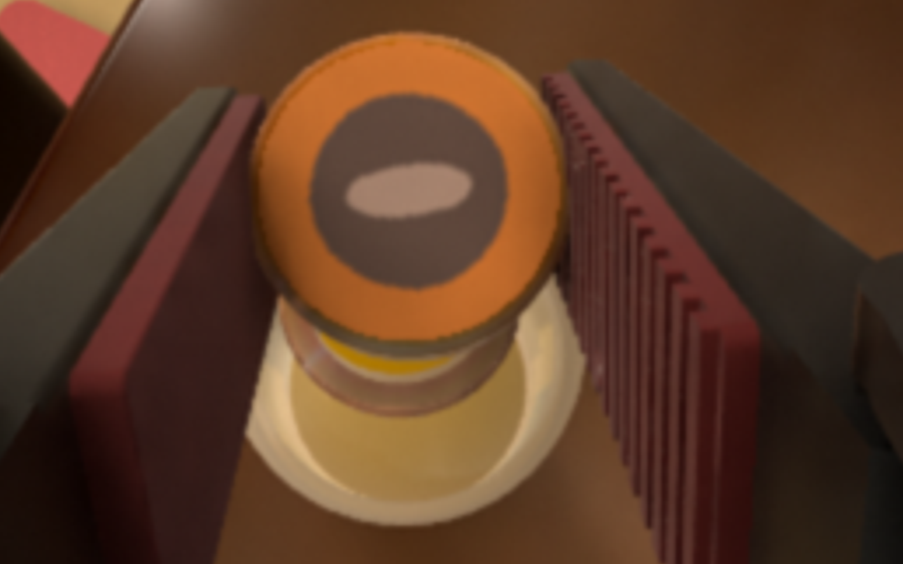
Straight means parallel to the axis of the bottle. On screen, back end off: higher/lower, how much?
Lower, 5.2°
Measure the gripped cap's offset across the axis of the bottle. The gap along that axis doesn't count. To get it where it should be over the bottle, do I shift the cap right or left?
left
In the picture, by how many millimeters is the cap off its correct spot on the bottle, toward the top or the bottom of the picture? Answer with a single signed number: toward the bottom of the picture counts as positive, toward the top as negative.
-2.3 mm
